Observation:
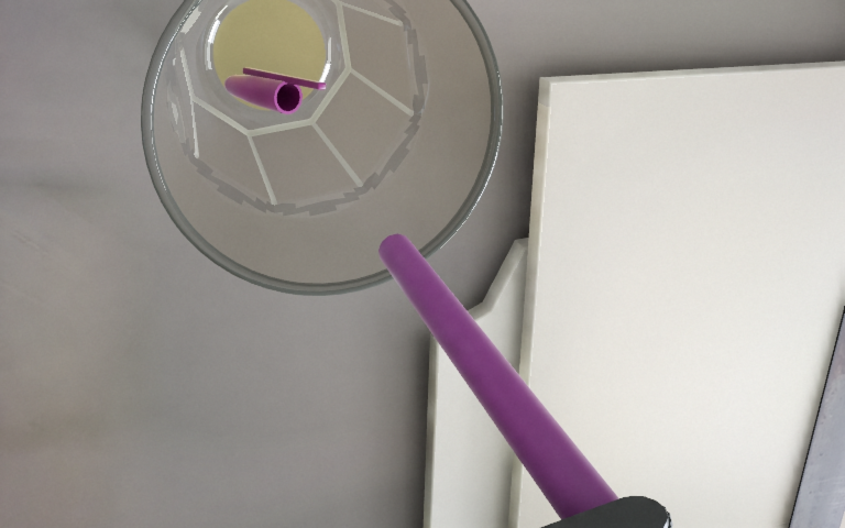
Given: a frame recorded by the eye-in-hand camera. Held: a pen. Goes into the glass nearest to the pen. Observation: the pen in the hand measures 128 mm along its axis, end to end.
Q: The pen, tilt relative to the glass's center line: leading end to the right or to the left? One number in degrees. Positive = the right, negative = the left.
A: 0
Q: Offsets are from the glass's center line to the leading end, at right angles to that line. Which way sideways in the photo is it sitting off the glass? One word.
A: right
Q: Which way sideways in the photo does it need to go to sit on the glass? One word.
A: left
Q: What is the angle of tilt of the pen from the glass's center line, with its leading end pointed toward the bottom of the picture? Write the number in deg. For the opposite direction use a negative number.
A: 0
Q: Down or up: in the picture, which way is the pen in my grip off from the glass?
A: down
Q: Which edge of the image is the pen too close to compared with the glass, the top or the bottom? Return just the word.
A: bottom
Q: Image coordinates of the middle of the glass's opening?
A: [334, 130]
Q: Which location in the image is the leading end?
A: [395, 250]
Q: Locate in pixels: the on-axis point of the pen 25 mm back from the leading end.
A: [427, 292]
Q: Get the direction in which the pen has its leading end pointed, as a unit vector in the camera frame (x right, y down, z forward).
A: [-0.31, -0.38, 0.87]
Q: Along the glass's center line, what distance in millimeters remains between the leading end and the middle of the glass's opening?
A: 12.4 mm
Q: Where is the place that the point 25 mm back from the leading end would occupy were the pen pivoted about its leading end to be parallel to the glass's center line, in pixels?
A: [426, 292]
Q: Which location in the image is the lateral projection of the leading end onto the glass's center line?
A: [345, 143]
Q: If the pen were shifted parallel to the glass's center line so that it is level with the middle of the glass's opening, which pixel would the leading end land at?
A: [382, 232]
